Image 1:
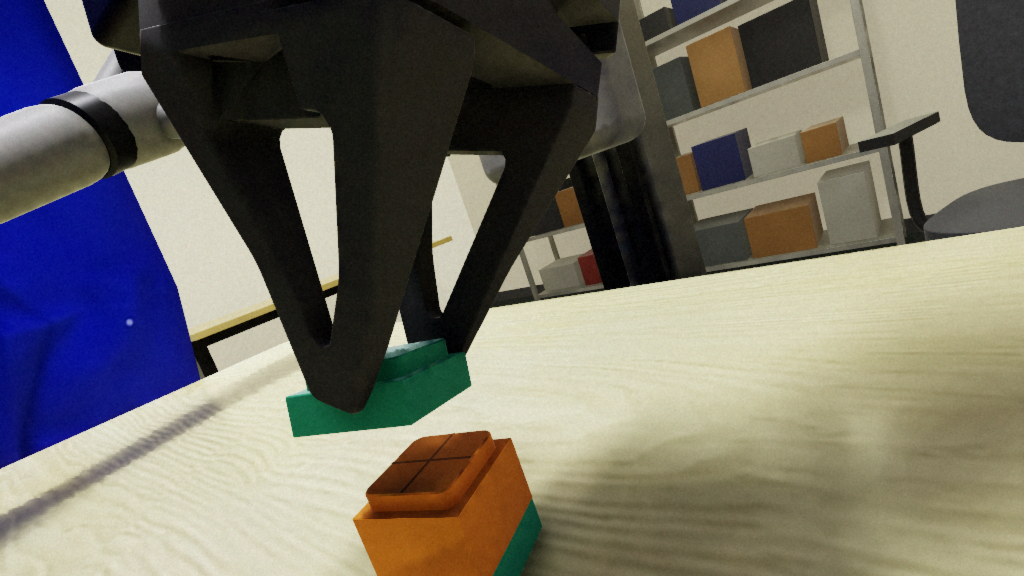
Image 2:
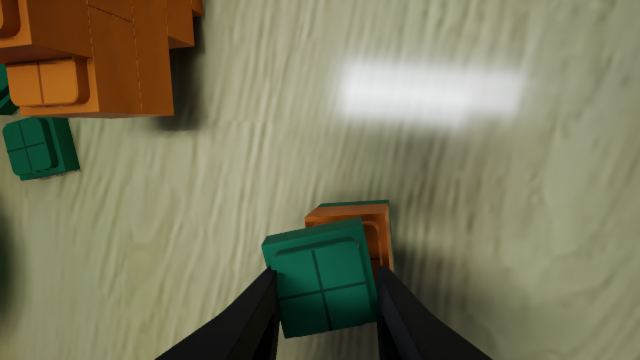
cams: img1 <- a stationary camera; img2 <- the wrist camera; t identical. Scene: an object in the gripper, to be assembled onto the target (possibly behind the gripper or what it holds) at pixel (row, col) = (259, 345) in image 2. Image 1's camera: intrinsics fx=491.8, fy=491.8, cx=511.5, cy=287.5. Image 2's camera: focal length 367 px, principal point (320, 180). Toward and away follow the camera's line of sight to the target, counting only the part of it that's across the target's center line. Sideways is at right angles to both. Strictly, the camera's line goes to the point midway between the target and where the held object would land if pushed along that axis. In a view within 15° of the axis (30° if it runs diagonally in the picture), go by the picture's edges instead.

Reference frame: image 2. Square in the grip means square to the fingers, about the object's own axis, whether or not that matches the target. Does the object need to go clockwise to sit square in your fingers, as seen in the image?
Yes

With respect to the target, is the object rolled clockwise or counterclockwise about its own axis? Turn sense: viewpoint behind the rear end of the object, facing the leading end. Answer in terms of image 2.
Counterclockwise

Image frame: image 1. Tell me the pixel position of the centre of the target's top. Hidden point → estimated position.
(429, 460)

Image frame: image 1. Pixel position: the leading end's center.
(389, 409)

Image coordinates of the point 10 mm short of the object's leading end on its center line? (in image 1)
(381, 370)

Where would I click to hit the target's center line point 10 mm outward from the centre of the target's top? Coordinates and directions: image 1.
(416, 426)

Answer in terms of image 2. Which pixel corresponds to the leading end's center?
(323, 271)

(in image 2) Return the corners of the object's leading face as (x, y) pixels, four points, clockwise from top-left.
(266, 235), (360, 216), (379, 306), (288, 323)

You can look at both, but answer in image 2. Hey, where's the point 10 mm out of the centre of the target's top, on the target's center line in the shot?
(340, 269)

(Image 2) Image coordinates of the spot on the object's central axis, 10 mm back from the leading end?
(322, 284)

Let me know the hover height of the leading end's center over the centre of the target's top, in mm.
17.5

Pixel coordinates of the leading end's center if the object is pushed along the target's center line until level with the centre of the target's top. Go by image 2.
(333, 254)

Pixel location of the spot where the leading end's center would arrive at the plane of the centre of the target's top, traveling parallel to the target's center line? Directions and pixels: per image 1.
(414, 470)

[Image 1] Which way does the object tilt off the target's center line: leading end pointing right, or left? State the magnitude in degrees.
10 degrees left

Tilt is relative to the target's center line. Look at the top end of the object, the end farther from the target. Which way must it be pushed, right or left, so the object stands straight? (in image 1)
Left
